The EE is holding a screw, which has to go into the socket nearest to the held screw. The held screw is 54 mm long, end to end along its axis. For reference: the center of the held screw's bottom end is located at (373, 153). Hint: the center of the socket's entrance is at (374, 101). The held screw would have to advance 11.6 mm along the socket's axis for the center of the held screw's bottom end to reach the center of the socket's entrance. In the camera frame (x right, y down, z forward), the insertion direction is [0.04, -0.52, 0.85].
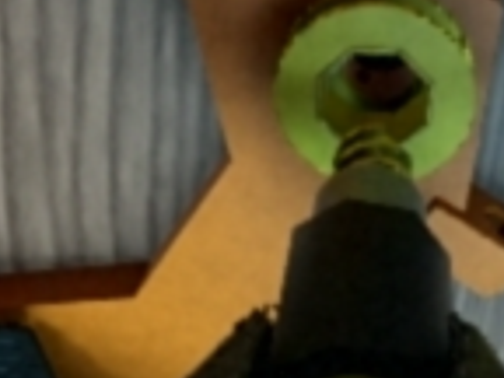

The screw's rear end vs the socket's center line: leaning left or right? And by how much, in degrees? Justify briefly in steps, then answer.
Leading end at (373, 153)
30 mm back along its center line: (365, 277)
If it were straight, that would be at (363, 274)
The difference has a component of 2.4 px right
At about 7.86 px/mm, that's 2.4 / 7.86 = 0.3 mm
Its rear end leans asin(0.3 / 30) = 1° that way, so its leading end points left
So: right, 1 deg

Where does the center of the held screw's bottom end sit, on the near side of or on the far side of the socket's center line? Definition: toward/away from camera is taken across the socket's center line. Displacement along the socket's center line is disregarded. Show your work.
Leading end at (373, 153), socket at (374, 101)
Gap along the axis ≈ 11.6 mm
Pushed straight in, it lands at (376, 118)
Its miss has a component of 16.6 px to the far side
Scale that way ≈ 5.29 px/mm
Offset = 16.6 / 5.29 = 3.1 mm
So: far side

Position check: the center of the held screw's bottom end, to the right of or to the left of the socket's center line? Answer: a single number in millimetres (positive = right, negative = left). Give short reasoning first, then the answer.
Leading end at (373, 153), socket at (374, 101)
Gap along the axis ≈ 11.6 mm
Pushed straight in, it lands at (376, 118)
Its miss has a component of 4.0 px right
Scale that way ≈ 5.99 px/mm
Offset = 4.0 / 5.99 = 0.7 mm
So: 0.7

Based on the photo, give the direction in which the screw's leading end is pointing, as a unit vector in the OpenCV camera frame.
[0.03, -0.54, 0.84]

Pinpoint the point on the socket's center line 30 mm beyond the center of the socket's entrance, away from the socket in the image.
(364, 202)
